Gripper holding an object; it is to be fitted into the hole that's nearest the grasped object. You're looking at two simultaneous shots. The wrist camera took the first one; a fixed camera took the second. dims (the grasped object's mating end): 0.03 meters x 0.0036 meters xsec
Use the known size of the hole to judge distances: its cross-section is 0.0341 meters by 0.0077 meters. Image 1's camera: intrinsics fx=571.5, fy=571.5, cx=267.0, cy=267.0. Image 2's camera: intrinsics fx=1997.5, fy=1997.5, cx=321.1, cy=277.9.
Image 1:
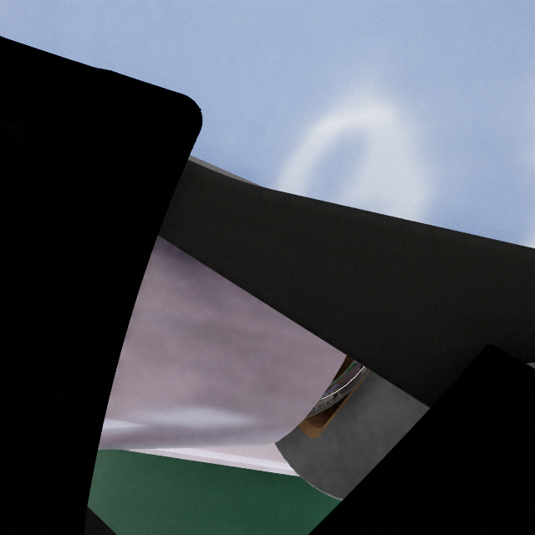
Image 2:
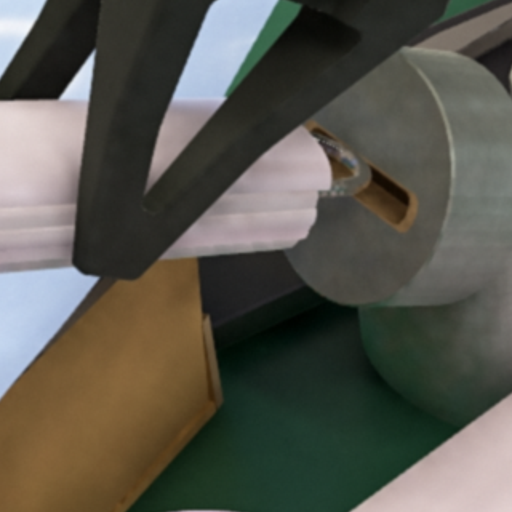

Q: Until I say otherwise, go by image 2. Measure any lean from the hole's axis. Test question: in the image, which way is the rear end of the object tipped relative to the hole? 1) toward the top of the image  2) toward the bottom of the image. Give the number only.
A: 2

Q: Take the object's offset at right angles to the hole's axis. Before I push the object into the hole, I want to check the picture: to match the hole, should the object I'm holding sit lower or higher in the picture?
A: lower

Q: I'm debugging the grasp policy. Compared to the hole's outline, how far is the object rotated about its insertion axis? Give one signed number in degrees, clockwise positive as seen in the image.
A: -2.0°
